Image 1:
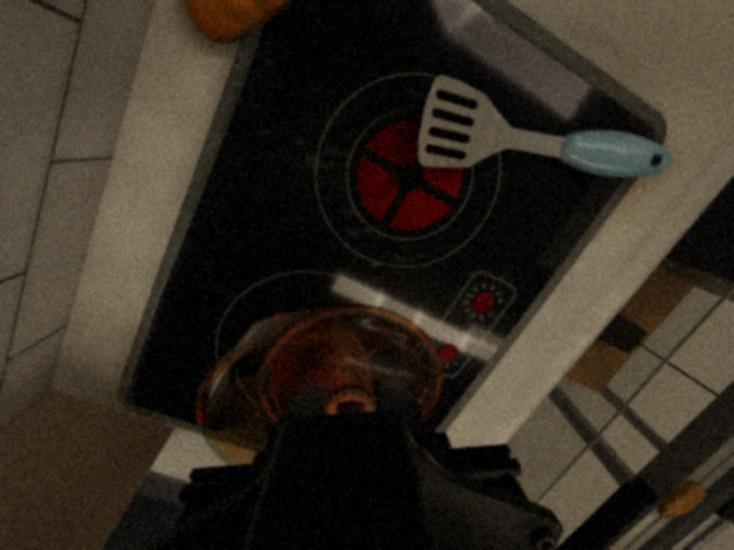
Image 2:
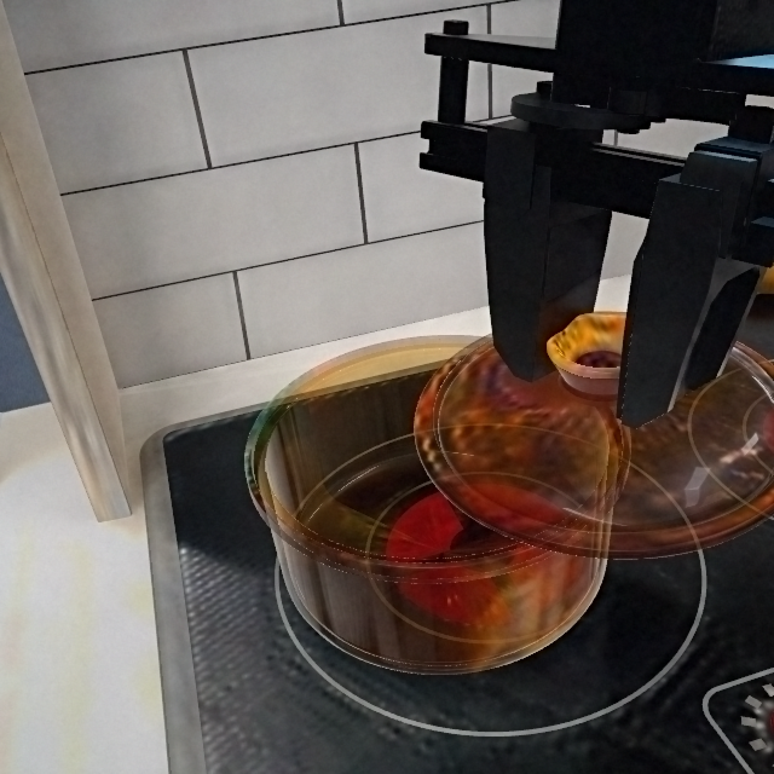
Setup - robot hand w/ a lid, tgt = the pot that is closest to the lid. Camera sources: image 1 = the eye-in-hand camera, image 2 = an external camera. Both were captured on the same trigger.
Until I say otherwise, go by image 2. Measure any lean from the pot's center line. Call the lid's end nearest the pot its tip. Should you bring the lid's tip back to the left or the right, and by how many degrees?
The left, 2°

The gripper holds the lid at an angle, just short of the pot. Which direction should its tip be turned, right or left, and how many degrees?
Left, 2 degrees

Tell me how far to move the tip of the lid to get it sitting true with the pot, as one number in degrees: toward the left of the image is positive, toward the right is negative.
2°

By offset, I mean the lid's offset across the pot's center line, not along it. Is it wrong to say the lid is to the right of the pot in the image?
No

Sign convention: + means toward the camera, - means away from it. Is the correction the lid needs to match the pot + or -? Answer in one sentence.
The correction is -.

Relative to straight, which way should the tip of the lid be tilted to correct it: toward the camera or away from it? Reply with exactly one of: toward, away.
toward

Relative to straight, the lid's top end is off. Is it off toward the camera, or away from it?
toward

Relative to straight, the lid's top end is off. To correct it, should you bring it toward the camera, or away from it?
away
